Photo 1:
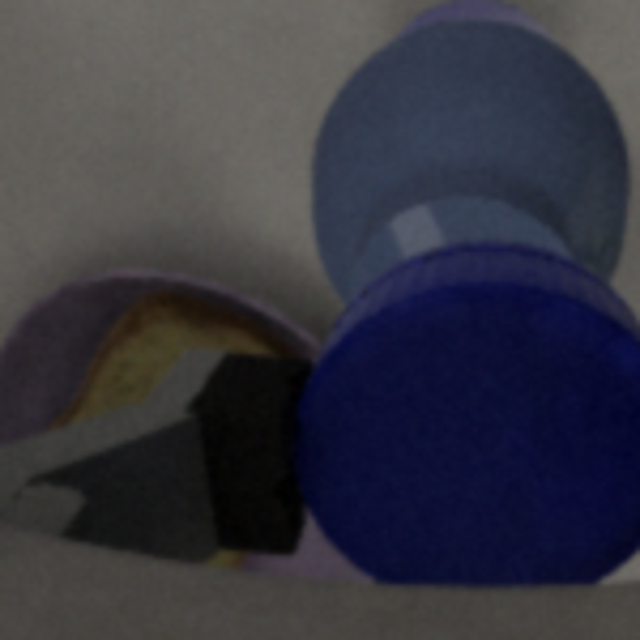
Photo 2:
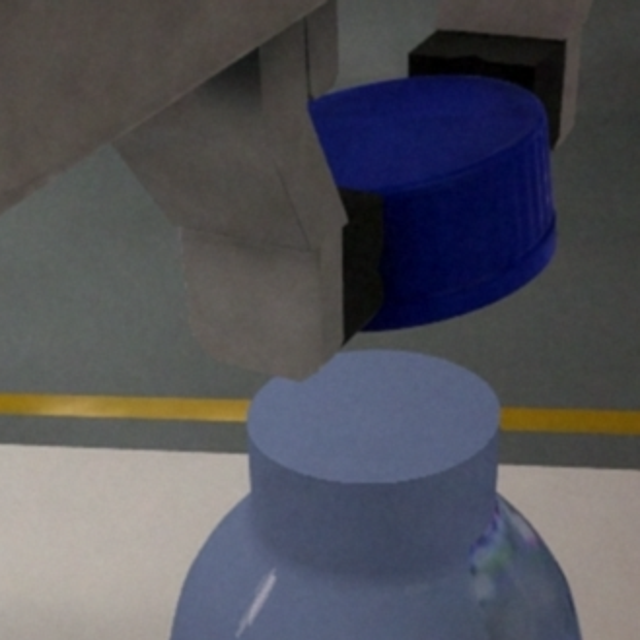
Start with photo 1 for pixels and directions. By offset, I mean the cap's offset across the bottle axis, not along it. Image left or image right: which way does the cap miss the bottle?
Image right
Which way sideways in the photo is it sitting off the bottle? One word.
right
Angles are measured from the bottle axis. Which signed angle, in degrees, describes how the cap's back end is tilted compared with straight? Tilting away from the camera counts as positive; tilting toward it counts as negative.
-8°
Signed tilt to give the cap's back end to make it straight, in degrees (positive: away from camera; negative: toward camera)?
+8°
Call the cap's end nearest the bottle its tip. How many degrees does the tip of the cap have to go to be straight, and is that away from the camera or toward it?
8°, toward the camera
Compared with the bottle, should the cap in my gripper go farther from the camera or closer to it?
It should go closer to the camera.
